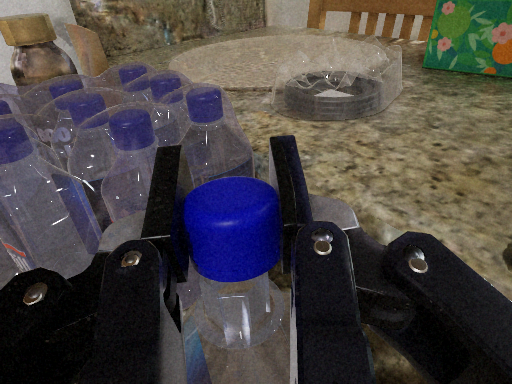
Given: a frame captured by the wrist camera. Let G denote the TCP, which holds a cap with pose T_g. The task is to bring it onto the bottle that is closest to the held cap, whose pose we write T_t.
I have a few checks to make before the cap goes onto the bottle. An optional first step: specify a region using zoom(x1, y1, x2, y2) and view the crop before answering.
zoom(160, 160, 320, 320)
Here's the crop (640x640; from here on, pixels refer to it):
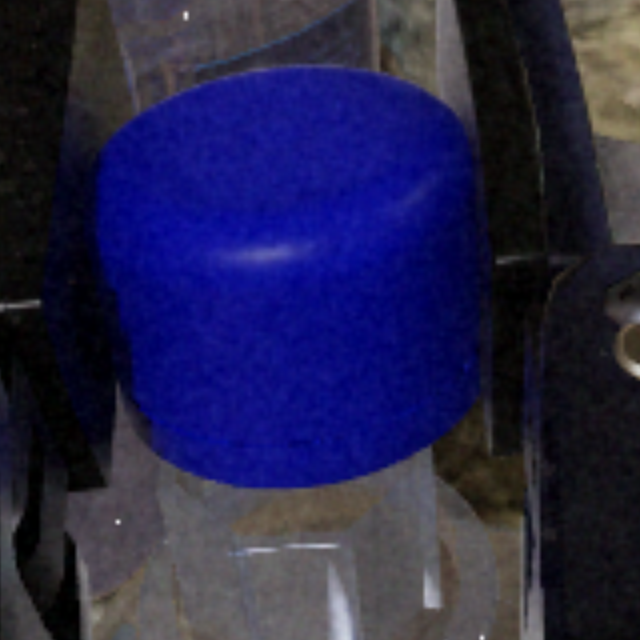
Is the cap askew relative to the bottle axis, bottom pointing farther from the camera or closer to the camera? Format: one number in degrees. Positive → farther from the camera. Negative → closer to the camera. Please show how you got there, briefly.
Bottom at x=307, y=362
20 mm back along its center line: x=274, y=141
If it were straight, that would be at x=282, y=158
The difference has a component of 19.8 px farther from the camera
At about 7.98 px/mm, that's 19.8 / 7.98 = 2.5 mm
Its top leans asin(2.5 / 20) = 7° that way, so its bottom points closer to the camera
Answer: -7
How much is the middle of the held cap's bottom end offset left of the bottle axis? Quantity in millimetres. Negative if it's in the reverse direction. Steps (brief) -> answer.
Bottom at x=307, y=362, bottle at x=296, y=436
Gap along the axis ≈ 8.2 mm
Pushed straight on, it lands at x=316, y=433
Its miss has a component of 20.8 px right
Scale that way ≈ 12.12 px/mm
Offset = 20.8 / 12.12 = 1.7 mm
Answer: -1.7
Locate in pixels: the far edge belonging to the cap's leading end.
x=294, y=263
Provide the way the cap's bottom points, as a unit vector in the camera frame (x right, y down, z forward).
[0.09, 0.88, 0.46]
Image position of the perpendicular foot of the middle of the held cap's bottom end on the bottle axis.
x=286, y=365
